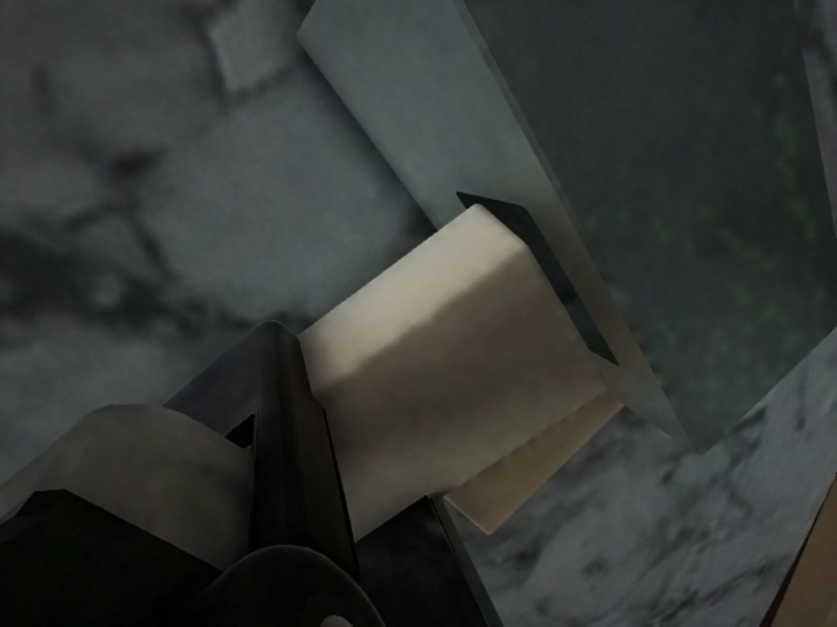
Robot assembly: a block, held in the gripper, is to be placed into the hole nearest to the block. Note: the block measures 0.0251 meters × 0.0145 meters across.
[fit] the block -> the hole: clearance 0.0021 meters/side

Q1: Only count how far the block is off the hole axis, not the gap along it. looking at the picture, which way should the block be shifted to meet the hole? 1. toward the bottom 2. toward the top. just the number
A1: 2
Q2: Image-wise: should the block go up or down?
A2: Up
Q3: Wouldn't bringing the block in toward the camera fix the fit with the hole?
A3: No
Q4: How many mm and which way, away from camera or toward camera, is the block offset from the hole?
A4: 8.5 mm toward the camera.
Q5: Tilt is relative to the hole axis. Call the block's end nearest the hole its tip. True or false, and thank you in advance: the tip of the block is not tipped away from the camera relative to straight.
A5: True
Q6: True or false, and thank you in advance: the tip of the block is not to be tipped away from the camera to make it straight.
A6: False
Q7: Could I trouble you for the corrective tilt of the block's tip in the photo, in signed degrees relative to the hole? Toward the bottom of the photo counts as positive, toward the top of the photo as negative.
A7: -7.6°
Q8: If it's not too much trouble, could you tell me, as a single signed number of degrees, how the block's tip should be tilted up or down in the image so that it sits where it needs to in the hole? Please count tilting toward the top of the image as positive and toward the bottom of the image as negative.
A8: +7.6°
